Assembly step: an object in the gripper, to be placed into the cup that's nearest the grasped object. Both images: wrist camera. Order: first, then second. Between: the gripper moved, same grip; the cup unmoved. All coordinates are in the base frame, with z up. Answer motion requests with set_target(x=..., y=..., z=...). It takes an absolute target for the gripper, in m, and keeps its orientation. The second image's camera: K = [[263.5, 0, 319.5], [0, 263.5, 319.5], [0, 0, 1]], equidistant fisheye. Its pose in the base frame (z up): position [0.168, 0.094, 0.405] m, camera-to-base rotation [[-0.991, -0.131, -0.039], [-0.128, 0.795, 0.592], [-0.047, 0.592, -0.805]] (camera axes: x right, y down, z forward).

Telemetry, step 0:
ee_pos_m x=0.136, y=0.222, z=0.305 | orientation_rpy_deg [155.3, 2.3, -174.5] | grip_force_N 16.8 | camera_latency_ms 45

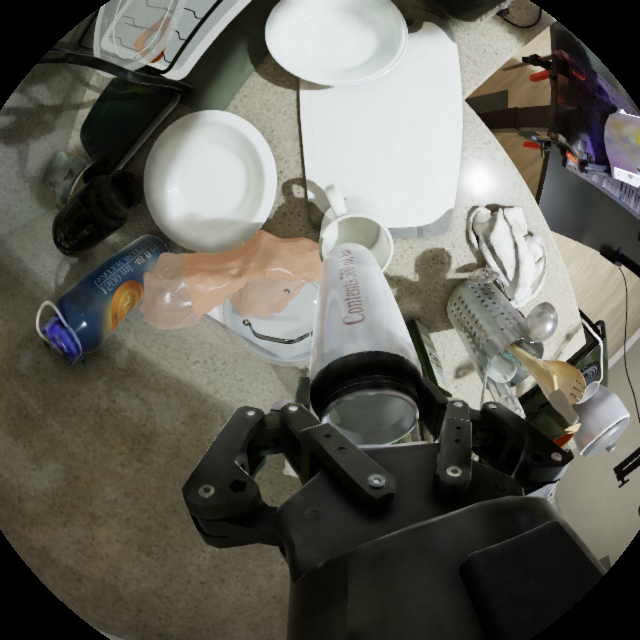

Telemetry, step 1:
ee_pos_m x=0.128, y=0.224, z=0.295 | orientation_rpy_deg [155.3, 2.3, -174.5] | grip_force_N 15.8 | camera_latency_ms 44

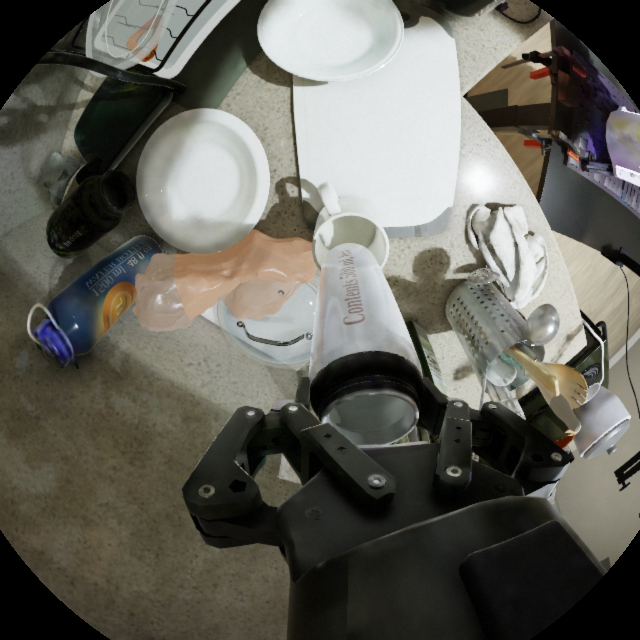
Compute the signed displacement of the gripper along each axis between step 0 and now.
x=-0.008, y=0.002, z=-0.010
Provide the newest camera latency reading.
44 ms
